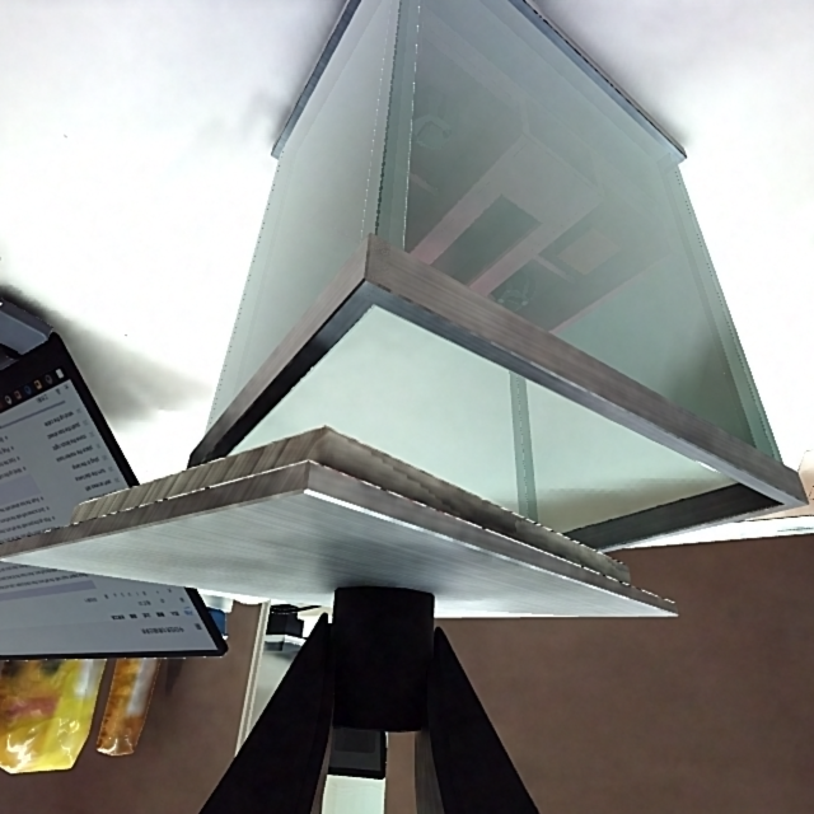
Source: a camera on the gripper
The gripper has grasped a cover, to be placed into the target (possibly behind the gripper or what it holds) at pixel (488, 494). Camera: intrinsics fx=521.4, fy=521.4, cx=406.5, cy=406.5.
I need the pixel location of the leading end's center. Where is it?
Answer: (387,537)
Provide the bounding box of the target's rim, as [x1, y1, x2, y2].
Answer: [201, 307, 783, 565]
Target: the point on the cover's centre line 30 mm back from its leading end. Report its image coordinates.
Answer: (377,694)
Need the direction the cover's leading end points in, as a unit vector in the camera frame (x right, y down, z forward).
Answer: [0.05, -0.90, 0.43]
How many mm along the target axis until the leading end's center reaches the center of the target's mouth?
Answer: 11.3 mm
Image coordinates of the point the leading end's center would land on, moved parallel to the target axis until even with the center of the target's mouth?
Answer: (390,488)
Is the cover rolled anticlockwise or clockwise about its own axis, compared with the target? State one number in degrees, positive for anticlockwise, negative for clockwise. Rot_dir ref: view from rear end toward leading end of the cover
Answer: -16
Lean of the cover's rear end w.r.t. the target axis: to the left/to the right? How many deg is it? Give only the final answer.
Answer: left, 1°
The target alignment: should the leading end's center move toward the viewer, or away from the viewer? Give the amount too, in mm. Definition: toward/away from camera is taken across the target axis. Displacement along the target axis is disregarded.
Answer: away, 2.4 mm
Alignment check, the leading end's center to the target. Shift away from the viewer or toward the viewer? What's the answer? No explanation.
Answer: away
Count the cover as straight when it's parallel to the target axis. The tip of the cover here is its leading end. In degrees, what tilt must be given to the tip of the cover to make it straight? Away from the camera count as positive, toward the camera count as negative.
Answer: +5°
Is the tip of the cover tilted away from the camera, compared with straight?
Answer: No
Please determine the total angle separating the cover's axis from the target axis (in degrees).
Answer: 5°
